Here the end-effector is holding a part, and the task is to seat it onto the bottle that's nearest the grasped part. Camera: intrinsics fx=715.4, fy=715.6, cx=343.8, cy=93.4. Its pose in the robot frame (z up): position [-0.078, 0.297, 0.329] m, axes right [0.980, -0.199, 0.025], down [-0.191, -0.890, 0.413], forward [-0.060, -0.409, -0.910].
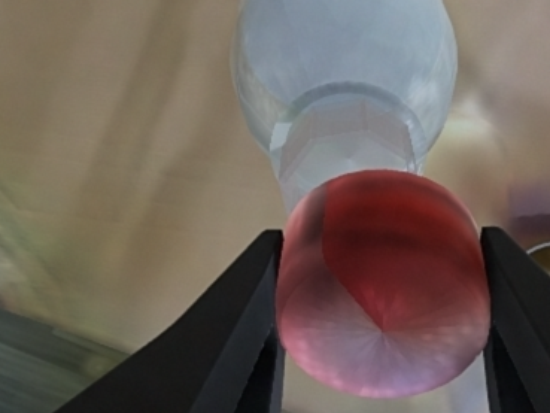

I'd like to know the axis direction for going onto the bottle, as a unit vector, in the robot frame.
[0.00, 0.00, -1.00]
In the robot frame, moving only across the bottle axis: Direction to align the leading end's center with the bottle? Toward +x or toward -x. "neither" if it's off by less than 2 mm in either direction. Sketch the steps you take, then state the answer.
Move to the right ≈ -4.5 mm, along [0.99, -0.11, 0.00]
Move further from the camera ≈ -0.5 mm, along [-0.11, -0.99, 0.00]
x: -4.5 × 0.99 + -0.5 × -0.11 = -4.4 mm
=> -x
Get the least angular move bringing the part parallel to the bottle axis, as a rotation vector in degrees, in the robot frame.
[-6, 4, 0]
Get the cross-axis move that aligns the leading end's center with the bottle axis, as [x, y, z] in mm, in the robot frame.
[-4.5, 1.0, 0.0]
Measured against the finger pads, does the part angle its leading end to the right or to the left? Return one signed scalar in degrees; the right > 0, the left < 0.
-1
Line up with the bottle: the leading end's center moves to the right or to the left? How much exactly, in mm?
Left, 4.5 mm
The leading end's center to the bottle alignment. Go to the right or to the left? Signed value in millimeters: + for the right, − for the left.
-4.5
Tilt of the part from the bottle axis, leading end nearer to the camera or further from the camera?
Nearer
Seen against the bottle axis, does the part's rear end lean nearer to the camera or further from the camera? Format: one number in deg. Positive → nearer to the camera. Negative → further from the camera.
-6
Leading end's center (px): [381, 248]
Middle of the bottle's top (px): [350, 193]
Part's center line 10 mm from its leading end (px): [382, 294]
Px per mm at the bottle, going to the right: 5.4
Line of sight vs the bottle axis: 32°
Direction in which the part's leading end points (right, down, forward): [0.03, -0.51, 0.86]
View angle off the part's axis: 43°
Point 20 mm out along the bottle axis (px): [354, 261]
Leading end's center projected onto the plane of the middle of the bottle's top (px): [375, 193]
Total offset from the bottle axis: 4.6 mm
